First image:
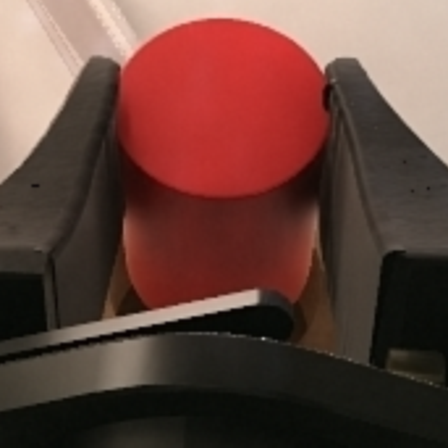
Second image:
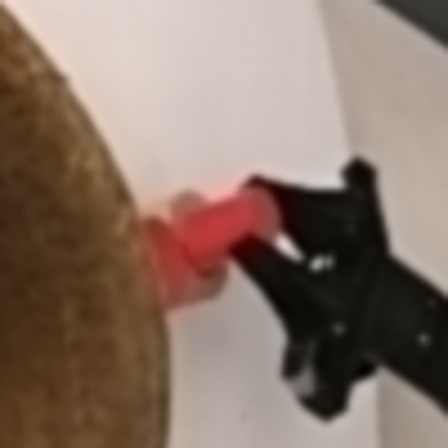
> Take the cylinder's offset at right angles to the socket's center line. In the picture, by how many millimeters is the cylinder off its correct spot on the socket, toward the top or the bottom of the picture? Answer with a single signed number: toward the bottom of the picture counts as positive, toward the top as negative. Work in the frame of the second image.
-3 mm
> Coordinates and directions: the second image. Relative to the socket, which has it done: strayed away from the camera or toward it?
toward
